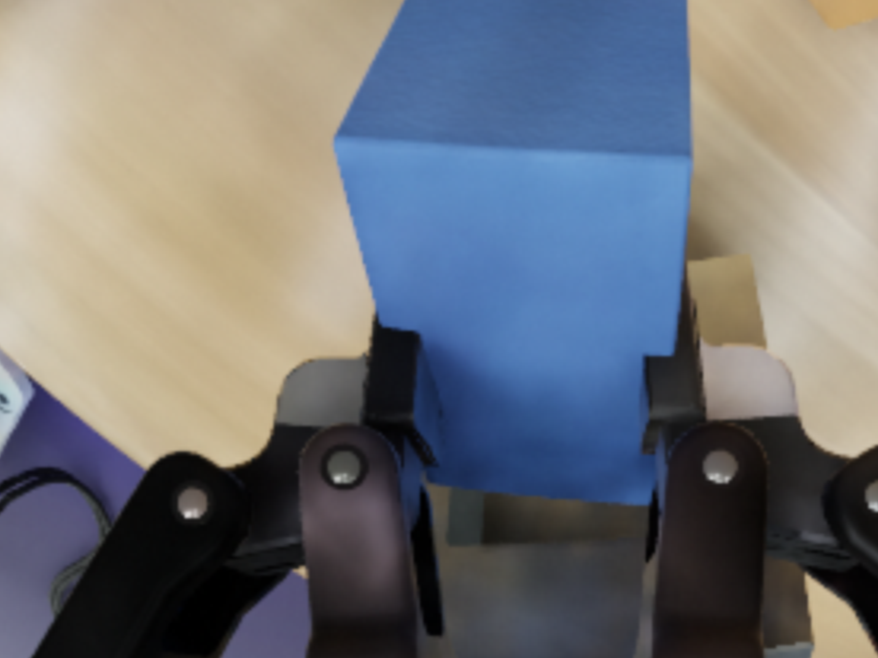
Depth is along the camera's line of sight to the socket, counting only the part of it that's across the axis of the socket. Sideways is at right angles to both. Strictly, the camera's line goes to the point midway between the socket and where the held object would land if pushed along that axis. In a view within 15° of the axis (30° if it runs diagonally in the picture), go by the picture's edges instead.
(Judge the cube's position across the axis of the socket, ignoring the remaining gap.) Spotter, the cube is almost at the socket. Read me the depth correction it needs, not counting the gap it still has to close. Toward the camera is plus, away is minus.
-2 mm

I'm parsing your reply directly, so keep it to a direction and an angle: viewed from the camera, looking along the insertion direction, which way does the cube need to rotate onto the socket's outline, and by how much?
counterclockwise 6°

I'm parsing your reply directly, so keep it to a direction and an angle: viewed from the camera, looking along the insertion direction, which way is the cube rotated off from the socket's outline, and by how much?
clockwise 6°

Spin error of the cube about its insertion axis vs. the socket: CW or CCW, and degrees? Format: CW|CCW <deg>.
CW 6

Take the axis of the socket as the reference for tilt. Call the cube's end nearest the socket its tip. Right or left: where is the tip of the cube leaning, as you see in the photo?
left

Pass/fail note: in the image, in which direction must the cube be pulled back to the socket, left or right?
Left

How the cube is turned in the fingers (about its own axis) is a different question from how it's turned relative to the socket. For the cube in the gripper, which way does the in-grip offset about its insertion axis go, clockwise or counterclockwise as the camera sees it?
clockwise

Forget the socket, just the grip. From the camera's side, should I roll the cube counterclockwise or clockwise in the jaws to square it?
counterclockwise

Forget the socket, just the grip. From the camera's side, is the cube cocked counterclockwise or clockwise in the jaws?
clockwise
